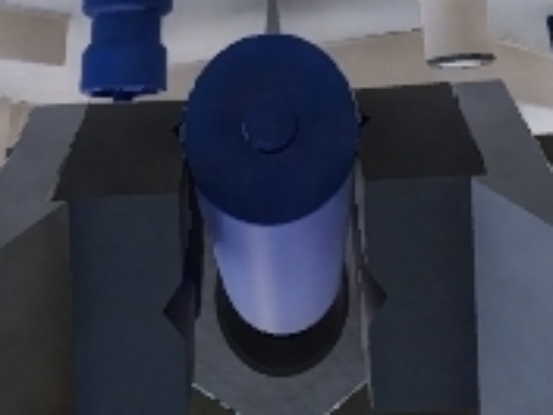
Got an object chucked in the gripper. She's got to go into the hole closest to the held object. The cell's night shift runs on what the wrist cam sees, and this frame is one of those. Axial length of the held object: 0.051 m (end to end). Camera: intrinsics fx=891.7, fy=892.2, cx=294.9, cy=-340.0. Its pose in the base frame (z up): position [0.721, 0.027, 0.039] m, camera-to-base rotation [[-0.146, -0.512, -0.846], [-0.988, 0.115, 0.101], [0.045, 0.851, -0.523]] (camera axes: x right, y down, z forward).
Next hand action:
Swing the object's rear end 13° toward the bottom of the picture, pivoting on its leading end. Shift the object 0.40 cm toward the bottom of the picture. Then push it straight in.
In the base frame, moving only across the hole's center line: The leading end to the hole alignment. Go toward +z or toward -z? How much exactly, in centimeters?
0.40 cm +z
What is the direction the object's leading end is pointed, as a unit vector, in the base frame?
[-0.96, 0.15, 0.23]
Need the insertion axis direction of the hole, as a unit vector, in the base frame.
[-0.99, 0.16, 0.00]
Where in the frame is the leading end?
(282, 259)
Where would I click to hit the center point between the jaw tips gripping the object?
(274, 159)
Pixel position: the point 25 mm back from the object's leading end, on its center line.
(278, 203)
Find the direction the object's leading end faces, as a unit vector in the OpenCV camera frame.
[0.01, 0.70, 0.71]
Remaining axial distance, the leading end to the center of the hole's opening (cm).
Can't tell exactly from nearly end-on: about 0.50 to 2.10 cm. A look from the side would help.
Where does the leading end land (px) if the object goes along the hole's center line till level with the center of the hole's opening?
(282, 253)
